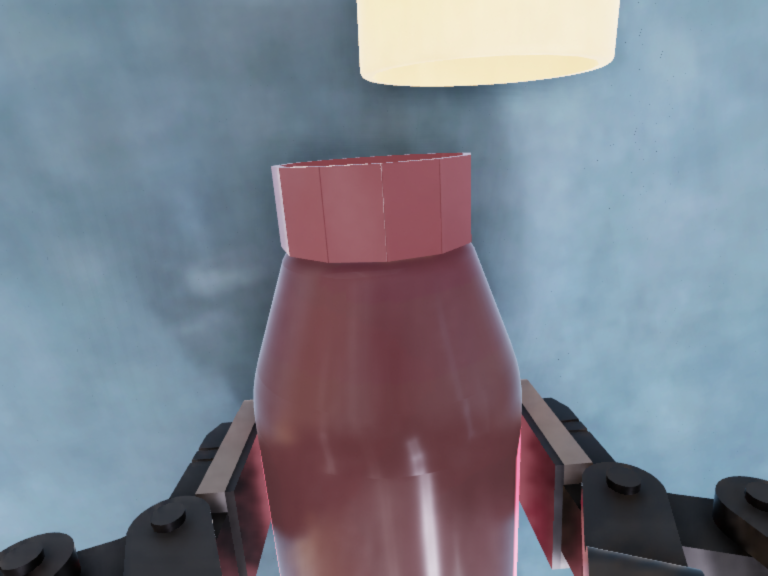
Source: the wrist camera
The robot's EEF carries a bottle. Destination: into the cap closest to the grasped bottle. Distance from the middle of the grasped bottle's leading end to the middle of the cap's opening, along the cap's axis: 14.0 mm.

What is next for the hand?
Move the bottle 19.9 mm right and 2.2 mm away from the camera. Then guide it straight in.
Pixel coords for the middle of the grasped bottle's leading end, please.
(372, 159)
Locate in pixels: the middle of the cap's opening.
(480, 73)
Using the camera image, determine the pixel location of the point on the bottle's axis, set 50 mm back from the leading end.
(387, 396)
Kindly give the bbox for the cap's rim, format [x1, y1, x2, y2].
[374, 55, 599, 85]
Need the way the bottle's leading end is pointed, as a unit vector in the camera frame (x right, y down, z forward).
[-0.06, -0.95, -0.30]
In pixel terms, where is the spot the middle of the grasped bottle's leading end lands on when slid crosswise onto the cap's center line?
(478, 155)
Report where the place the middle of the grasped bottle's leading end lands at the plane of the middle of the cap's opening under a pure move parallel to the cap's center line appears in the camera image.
(368, 77)
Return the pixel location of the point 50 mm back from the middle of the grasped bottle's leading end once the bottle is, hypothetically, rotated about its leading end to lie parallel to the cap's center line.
(382, 396)
